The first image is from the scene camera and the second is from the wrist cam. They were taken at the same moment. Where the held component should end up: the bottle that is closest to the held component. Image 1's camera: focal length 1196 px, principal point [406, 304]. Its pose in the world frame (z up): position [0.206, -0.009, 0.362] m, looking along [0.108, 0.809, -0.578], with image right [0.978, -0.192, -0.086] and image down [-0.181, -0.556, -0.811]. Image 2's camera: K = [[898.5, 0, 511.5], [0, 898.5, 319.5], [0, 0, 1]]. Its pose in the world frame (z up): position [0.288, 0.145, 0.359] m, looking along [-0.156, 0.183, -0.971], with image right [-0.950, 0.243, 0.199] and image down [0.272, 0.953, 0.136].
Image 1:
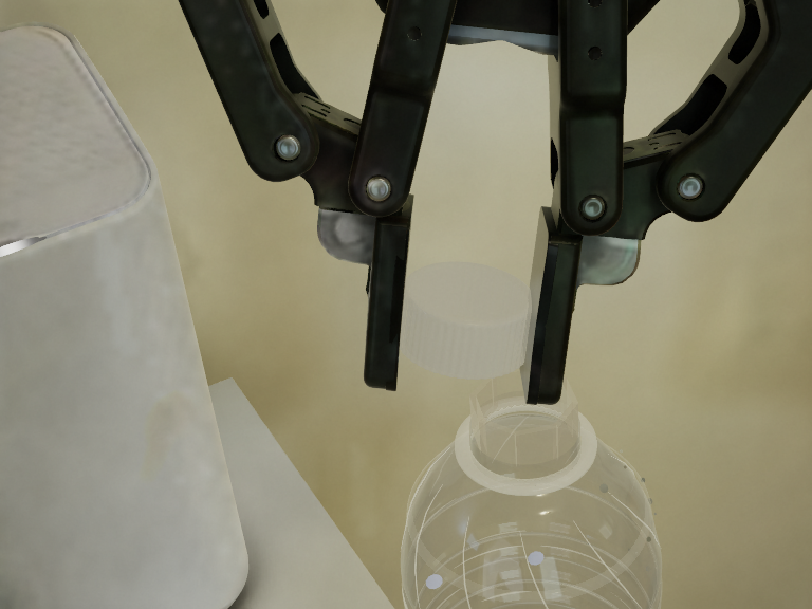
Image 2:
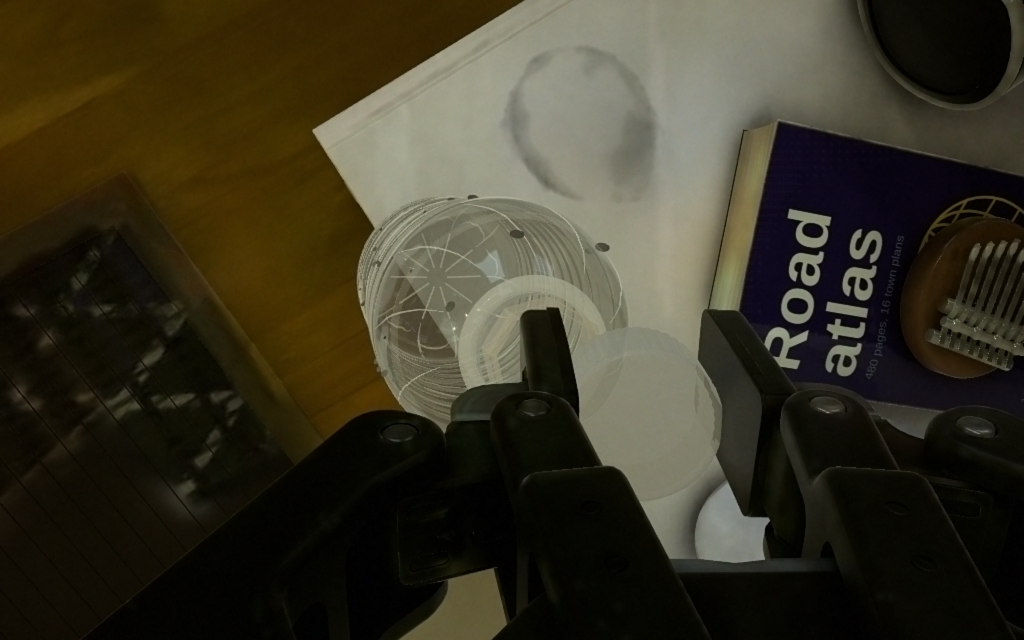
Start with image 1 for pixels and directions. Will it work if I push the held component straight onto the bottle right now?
No. Tilt the held component's rear end 10° left and 7° to the near side, pivoting on its leading end. Shift the held component 12.7 mm right and 6.2 mm to the near side. Then push it straight on.
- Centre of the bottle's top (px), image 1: [523, 399]
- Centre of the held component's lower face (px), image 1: [462, 344]
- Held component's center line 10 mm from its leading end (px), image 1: [467, 304]
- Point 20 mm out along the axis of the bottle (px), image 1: [520, 326]
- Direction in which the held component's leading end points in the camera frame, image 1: [-0.09, 0.87, 0.48]
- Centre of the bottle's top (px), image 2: [549, 362]
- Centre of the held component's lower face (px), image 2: [630, 401]
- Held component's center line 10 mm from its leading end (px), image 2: [639, 421]
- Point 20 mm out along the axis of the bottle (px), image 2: [576, 383]
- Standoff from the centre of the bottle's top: 11.4 mm
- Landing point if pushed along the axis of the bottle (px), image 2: [612, 388]
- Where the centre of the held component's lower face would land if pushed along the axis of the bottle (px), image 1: [465, 384]

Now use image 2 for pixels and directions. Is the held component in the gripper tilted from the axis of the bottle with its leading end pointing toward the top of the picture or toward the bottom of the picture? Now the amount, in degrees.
7° up

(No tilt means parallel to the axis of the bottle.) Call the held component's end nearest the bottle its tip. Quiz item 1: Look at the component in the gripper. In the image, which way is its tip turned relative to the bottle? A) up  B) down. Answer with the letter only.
A
